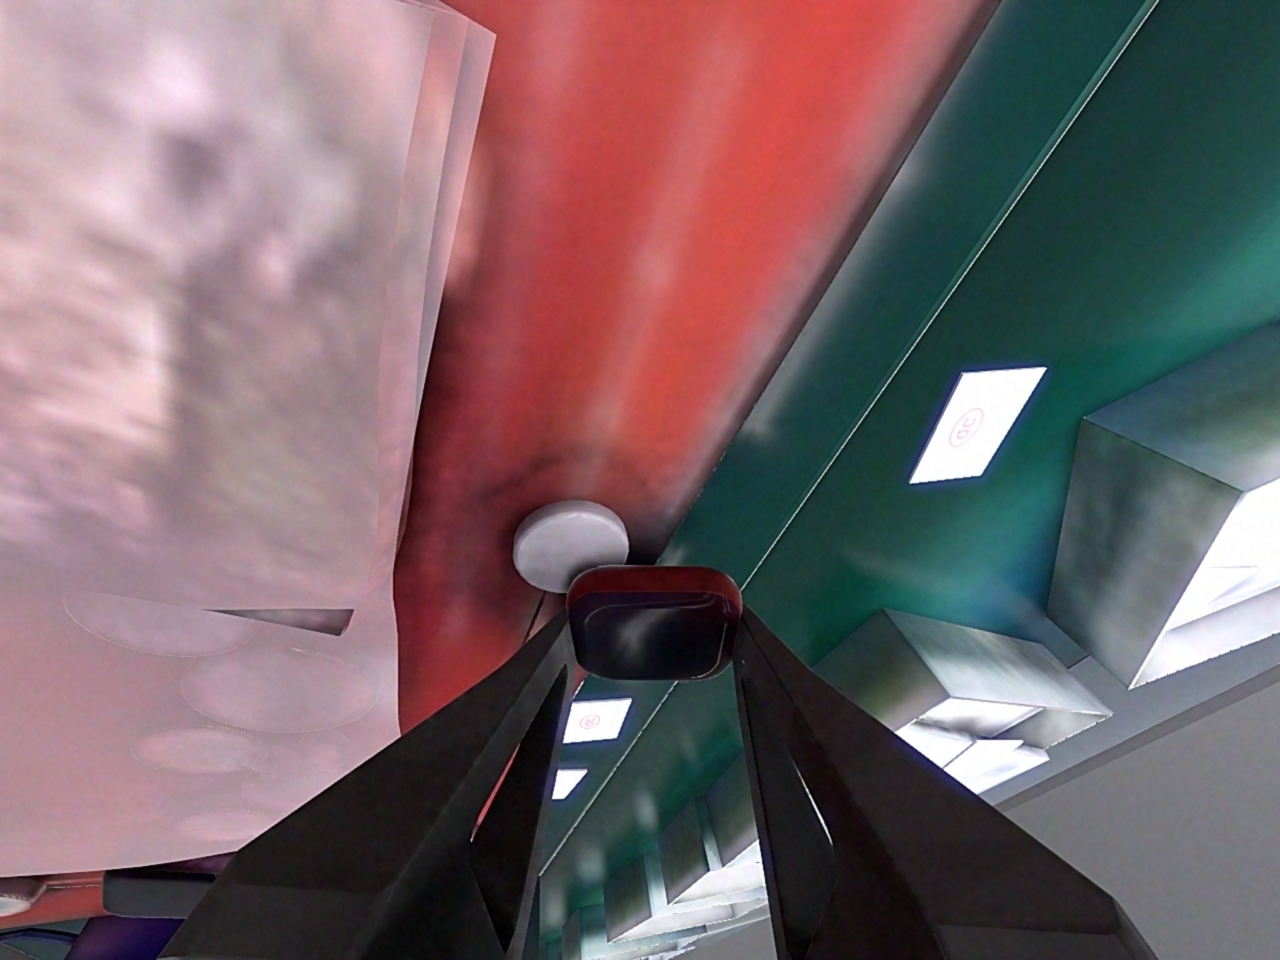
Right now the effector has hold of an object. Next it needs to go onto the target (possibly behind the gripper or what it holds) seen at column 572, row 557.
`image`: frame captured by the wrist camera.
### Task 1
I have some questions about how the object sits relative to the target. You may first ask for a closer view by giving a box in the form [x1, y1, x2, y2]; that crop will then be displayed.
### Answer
[410, 350, 820, 760]
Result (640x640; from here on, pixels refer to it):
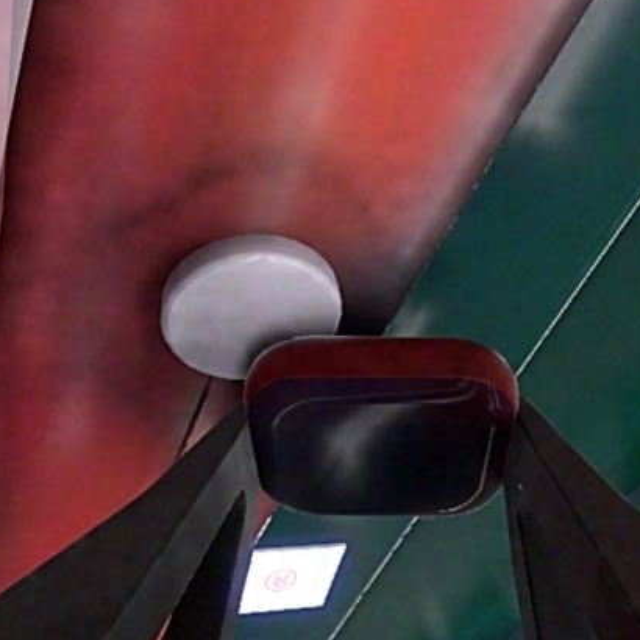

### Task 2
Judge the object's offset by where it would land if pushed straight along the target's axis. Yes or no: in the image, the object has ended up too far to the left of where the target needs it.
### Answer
No

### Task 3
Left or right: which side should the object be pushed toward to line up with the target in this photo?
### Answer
left

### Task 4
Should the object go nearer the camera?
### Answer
Yes

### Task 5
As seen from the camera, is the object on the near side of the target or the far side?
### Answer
far

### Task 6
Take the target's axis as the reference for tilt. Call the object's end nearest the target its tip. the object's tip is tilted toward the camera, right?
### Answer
no

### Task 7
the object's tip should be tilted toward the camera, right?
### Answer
yes
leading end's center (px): (379, 401)
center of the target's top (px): (253, 323)
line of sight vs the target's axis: 47 degrees
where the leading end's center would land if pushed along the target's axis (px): (371, 367)
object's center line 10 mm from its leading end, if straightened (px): (392, 451)
